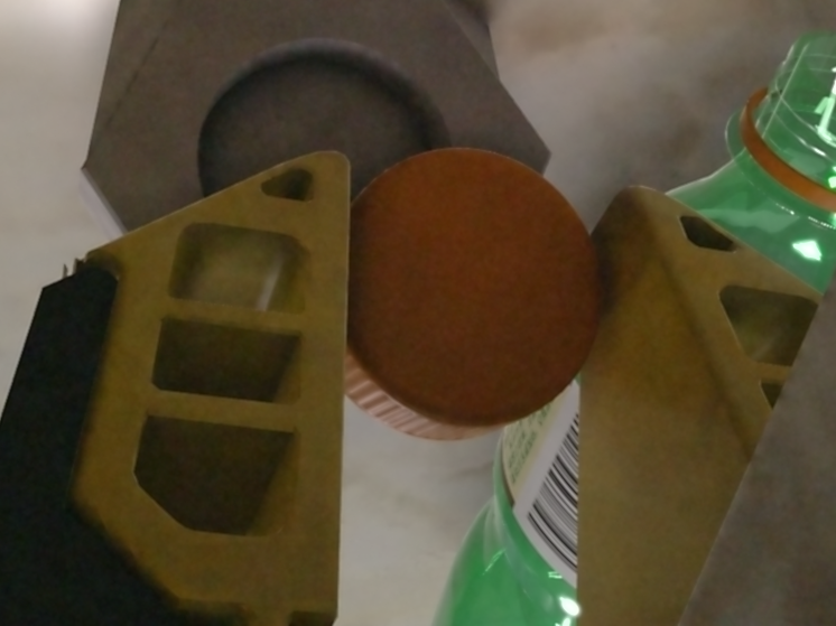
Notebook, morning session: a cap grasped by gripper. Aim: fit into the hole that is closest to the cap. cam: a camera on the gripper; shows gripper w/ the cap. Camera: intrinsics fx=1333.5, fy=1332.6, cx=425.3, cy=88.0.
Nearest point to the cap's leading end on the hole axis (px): (344, 137)
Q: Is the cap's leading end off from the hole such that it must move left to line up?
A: Yes
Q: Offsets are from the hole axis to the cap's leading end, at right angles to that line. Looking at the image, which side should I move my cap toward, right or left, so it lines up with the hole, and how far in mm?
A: Left, 11.4 mm
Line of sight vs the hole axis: 19.3 degrees
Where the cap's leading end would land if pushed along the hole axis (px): (420, 316)
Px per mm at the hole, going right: 8.2
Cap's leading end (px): (441, 302)
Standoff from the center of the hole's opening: 9.5 mm
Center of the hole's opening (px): (328, 159)
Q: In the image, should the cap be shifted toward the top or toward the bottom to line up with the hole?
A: Toward the top
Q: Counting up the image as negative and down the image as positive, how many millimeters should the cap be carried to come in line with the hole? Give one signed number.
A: -18.5 mm
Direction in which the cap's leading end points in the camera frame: [-0.24, 0.33, 0.91]
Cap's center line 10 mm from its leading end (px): (466, 285)
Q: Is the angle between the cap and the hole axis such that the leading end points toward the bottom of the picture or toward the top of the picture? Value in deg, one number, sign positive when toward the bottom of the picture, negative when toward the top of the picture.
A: 0.3
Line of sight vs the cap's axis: 18.2 degrees
